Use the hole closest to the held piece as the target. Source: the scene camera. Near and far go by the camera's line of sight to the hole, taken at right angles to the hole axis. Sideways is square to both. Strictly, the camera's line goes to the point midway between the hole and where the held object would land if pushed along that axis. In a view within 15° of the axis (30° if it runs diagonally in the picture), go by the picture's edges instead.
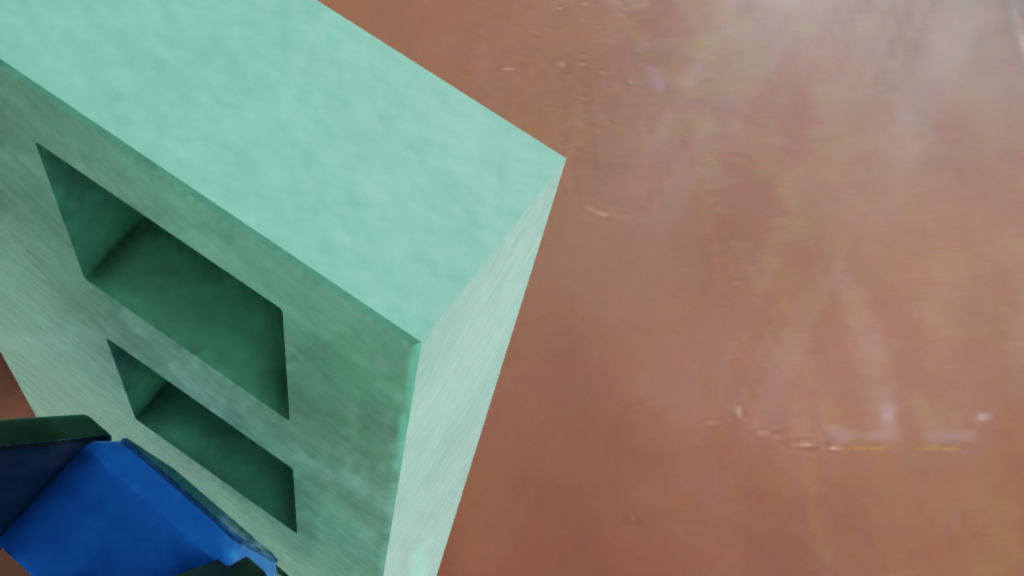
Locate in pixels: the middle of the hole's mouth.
(207, 441)

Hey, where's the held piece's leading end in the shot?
(204, 500)

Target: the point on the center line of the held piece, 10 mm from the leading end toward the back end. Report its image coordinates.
(162, 548)

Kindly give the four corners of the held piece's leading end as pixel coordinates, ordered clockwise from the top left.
(114, 429), (172, 467), (286, 565), (240, 538)

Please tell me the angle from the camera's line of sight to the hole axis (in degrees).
77.6 degrees

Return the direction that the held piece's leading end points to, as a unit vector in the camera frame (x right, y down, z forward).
[0.63, -0.75, 0.21]

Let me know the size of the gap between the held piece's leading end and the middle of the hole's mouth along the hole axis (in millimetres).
9 mm

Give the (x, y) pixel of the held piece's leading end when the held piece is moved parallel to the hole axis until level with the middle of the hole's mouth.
(237, 459)

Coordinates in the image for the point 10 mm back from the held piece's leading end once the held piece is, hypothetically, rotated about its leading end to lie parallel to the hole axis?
(163, 549)

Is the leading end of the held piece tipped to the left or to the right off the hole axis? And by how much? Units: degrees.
right, 1.1 degrees

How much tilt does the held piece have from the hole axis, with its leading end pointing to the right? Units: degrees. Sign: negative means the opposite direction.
+1.1

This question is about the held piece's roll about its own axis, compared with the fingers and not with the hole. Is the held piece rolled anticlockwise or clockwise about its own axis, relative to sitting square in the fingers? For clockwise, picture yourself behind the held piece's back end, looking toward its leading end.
anticlockwise

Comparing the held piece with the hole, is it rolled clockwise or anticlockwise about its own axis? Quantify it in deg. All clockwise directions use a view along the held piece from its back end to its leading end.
anticlockwise, 6.4 degrees

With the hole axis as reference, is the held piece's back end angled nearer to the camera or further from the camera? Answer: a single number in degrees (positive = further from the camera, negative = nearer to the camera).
+13.3

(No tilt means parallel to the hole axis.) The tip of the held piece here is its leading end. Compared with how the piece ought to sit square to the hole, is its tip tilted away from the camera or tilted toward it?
Toward it

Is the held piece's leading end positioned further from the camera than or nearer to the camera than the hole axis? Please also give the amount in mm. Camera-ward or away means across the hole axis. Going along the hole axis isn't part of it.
nearer, 3 mm

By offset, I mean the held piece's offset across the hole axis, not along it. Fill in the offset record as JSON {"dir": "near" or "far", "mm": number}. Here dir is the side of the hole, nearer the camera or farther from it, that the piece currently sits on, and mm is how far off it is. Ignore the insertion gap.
{"dir": "near", "mm": 3}

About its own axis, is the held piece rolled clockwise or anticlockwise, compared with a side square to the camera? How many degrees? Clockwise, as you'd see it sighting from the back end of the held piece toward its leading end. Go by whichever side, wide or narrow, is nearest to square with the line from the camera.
anticlockwise, 20.9 degrees
